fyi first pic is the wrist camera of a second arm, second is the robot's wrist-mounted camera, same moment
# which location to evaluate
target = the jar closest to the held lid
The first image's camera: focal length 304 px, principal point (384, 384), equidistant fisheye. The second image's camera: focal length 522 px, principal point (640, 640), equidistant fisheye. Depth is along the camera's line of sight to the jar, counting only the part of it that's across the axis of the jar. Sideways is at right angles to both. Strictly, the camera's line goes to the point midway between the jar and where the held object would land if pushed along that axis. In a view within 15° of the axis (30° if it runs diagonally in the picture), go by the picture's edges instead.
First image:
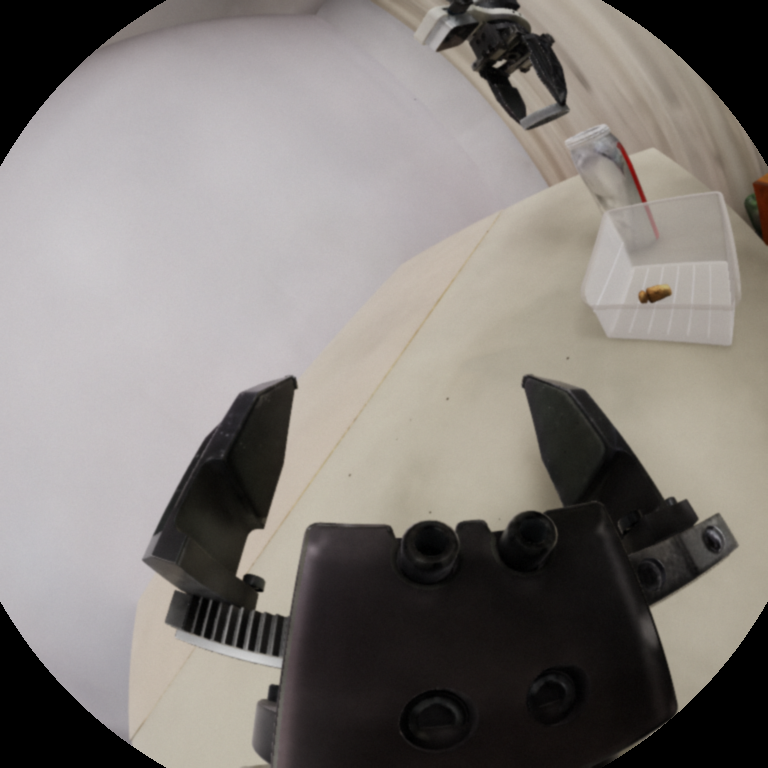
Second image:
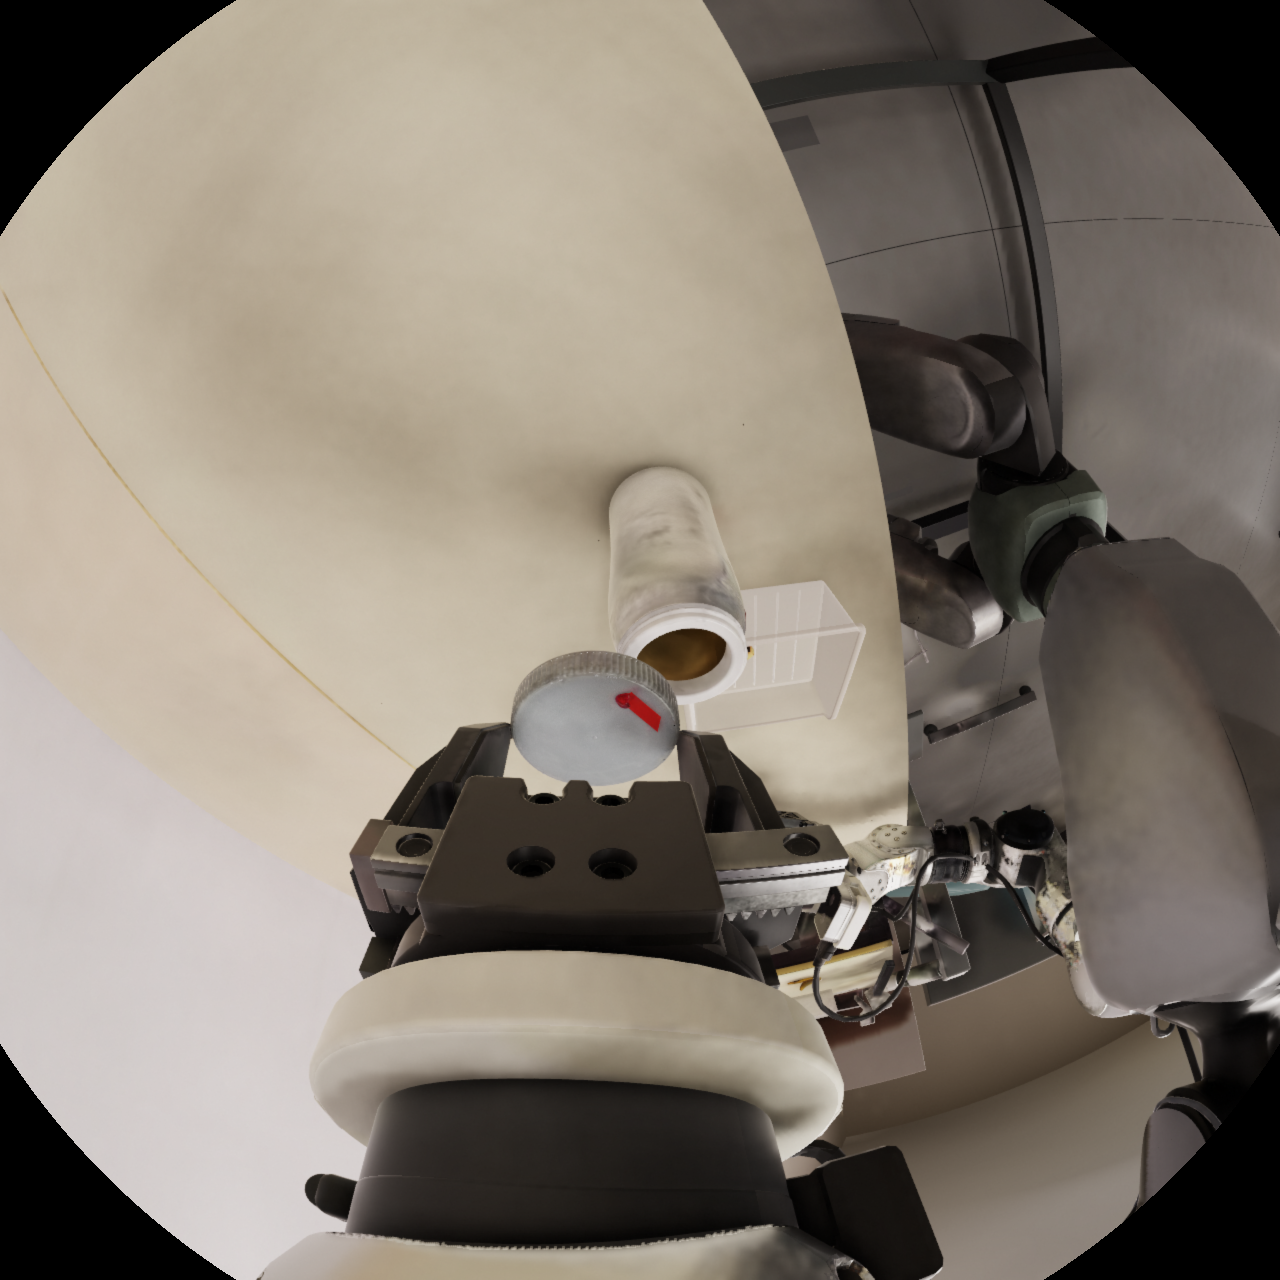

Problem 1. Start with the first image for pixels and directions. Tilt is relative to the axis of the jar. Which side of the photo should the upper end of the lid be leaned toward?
The left.
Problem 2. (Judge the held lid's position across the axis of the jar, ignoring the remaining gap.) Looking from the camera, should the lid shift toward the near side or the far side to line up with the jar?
Near side
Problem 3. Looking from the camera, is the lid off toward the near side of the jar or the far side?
Far side
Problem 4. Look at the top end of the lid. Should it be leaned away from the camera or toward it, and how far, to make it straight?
Toward the camera, 5 degrees
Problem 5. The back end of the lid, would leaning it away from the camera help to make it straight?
No
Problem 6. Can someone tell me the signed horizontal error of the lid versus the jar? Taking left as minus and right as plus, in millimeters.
-25 mm
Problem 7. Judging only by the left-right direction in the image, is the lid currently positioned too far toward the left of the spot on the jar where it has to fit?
Yes
